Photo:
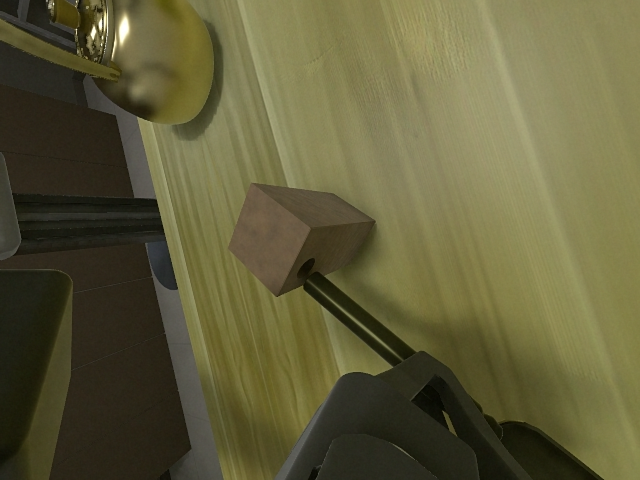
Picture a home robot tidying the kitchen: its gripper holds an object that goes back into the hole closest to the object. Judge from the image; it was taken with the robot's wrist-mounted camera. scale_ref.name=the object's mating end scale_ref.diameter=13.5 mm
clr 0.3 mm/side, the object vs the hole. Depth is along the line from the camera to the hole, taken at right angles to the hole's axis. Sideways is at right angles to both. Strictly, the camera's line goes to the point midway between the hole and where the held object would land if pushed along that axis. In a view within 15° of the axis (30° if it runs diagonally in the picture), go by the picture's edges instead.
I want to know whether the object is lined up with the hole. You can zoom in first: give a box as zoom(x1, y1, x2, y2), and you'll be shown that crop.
zoom(290, 230, 400, 340)
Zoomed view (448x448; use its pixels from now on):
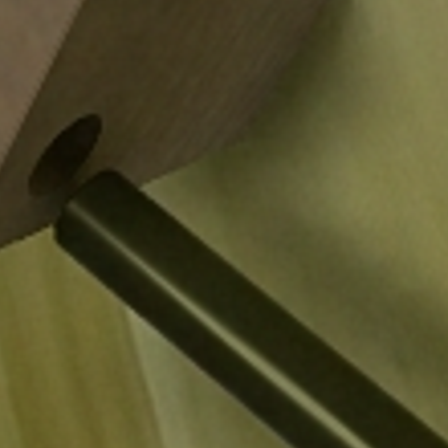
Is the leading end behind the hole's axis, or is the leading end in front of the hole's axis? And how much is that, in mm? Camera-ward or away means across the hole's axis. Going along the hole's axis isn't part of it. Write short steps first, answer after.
Leading end at [85, 205], hole at [65, 156]
Gap along the axis ≈ 3.2 mm
Pushed straight in, it lands at [69, 191]
Its miss has a component of 25.0 px away from the viewer
Scale that way ≈ 2.52 px/mm
Offset = 25.0 / 2.52 = 9.9 mm
=> 9.9 mm behind
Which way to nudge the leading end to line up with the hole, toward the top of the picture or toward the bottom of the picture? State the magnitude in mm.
3.3 mm up
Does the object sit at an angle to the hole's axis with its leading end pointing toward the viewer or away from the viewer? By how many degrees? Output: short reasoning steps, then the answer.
If it were straight, the object would be seen about 71° from end-on
It's seen about 66° from end-on
Its tail end leans 71 - 66 = 5° toward the viewer, so its leading end points away from the viewer
=> 5° away
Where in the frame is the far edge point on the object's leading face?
[99, 217]
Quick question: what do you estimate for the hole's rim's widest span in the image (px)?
106
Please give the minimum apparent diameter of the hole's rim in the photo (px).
39
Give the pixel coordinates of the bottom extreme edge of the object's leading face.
[54, 242]
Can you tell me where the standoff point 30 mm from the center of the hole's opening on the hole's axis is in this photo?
[237, 305]
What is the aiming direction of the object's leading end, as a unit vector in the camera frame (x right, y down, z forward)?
[-0.72, -0.51, 0.47]
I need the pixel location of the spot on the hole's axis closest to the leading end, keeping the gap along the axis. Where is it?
[82, 171]
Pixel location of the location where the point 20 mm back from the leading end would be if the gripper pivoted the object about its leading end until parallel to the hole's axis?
[191, 299]
